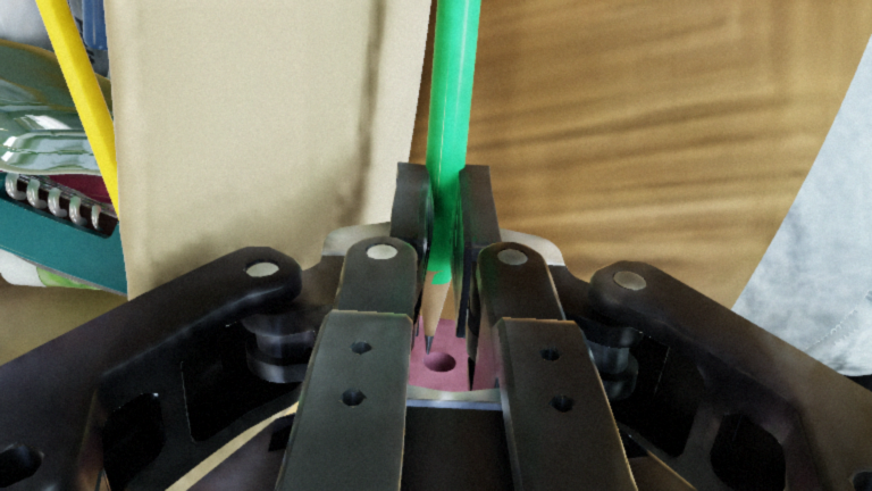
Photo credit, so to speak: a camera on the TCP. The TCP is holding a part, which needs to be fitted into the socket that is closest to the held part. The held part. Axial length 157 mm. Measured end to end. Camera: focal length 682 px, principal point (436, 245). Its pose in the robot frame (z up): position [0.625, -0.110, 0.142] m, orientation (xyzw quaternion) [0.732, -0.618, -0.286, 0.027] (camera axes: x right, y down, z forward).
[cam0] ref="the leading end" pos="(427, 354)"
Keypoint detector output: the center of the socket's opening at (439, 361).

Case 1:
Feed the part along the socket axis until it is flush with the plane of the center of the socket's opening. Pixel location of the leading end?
(427, 360)
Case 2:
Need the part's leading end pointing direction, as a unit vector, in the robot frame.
[-1.00, -0.02, 0.06]
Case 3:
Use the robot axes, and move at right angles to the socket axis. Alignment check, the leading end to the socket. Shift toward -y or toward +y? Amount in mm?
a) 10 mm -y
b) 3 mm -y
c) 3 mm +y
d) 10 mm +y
b
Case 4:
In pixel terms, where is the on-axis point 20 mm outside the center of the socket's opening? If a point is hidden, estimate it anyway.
(445, 293)
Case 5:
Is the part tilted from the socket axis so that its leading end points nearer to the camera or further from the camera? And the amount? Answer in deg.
nearer, 3.6°
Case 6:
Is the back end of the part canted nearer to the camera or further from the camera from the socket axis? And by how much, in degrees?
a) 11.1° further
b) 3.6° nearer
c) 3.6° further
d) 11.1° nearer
c
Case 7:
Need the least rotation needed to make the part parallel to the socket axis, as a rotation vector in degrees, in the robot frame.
[0, -3, -1]
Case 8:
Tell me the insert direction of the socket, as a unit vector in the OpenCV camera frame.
[-0.07, 0.89, 0.45]
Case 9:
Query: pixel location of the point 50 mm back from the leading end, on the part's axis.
(443, 161)
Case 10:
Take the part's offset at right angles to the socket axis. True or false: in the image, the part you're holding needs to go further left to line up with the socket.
False
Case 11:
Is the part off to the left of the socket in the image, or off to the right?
It's off to the left.
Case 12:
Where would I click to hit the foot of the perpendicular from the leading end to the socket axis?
(440, 355)
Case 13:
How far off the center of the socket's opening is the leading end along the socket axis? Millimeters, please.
2 mm
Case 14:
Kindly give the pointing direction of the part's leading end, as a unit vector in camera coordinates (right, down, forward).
[-0.08, 0.92, 0.40]
